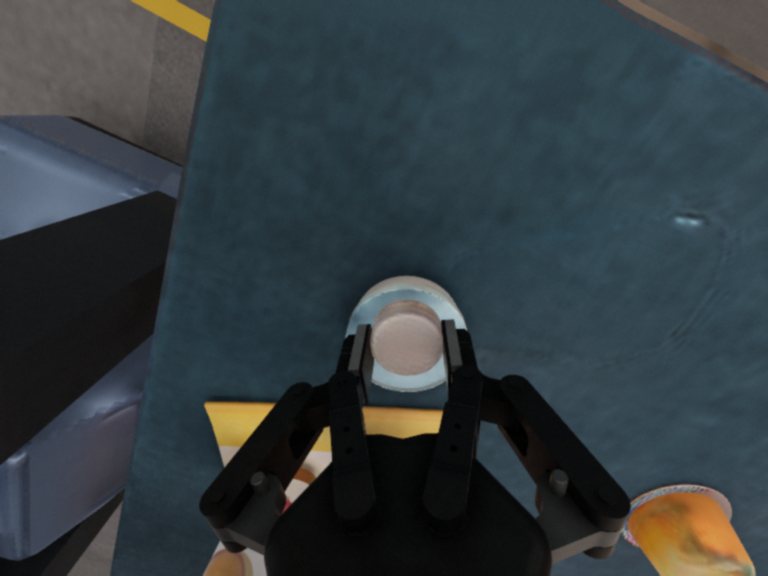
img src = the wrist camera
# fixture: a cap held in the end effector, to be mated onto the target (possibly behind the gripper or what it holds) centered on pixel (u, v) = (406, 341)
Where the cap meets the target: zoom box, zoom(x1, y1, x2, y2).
zoom(250, 150, 550, 450)
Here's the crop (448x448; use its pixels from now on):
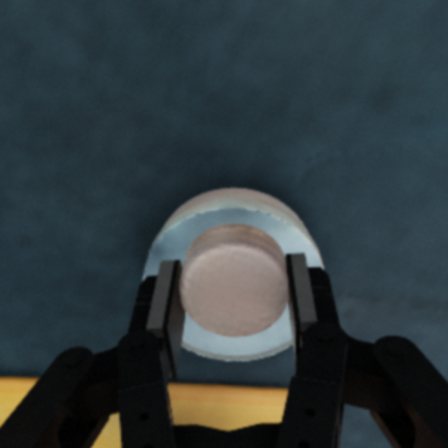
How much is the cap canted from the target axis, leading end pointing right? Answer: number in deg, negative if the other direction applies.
1
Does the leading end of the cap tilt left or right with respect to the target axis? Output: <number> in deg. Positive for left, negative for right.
-1
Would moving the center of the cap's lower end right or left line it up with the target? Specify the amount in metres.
Left, 0.0005 m
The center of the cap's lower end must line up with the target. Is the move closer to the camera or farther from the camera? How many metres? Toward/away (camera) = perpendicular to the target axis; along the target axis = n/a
Farther, 0.0233 m
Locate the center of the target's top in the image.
(233, 285)
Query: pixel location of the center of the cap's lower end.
(234, 268)
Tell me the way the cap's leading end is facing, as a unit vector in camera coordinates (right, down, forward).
[0.08, -0.42, 0.91]
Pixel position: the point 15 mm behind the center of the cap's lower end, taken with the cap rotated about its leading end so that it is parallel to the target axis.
(234, 291)
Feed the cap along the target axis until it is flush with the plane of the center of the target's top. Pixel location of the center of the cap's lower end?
(235, 238)
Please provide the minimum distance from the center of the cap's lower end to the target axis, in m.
0.0233 m
